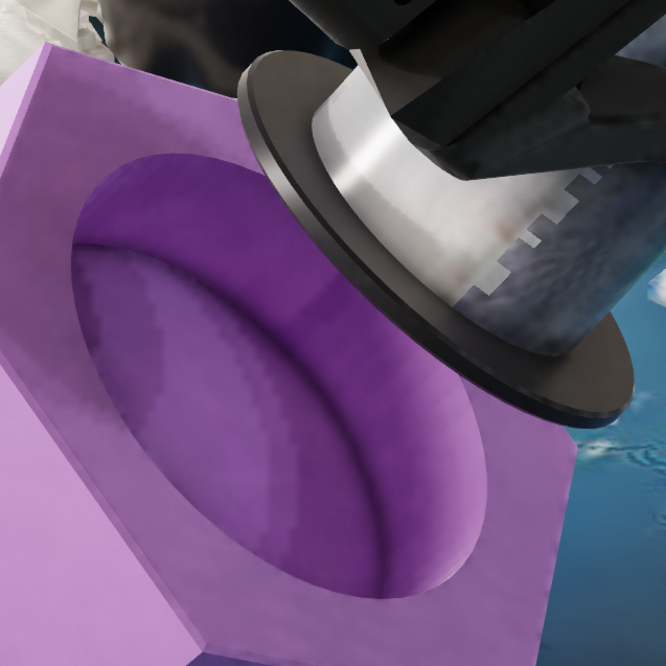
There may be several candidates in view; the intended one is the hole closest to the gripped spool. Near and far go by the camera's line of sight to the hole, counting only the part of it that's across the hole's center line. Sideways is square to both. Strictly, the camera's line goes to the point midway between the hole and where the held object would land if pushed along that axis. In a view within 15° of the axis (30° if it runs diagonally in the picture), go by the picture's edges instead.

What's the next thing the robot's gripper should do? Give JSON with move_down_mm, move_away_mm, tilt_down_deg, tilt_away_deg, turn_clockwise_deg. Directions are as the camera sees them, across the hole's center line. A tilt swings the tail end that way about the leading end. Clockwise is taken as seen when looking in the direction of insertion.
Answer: {"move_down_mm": -0.1, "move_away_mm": 0.9, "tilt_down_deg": 5, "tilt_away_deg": -14, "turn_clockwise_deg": 0}

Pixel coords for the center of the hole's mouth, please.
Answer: (284, 370)

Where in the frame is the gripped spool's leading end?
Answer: (430, 244)

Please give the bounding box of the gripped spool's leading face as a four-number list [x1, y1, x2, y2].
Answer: [234, 64, 621, 431]

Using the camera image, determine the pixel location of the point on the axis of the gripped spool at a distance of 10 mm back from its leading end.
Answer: (479, 192)

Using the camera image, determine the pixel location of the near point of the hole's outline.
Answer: (164, 475)

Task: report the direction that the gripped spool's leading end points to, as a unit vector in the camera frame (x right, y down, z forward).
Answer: [-0.64, 0.69, 0.32]

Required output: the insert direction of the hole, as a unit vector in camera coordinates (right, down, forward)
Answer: [-0.62, 0.56, 0.54]

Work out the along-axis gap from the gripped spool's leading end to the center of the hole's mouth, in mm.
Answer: 32.3 mm

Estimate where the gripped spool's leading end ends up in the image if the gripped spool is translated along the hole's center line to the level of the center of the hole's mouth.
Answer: (282, 374)

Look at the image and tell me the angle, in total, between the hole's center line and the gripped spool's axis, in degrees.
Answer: 14.9°
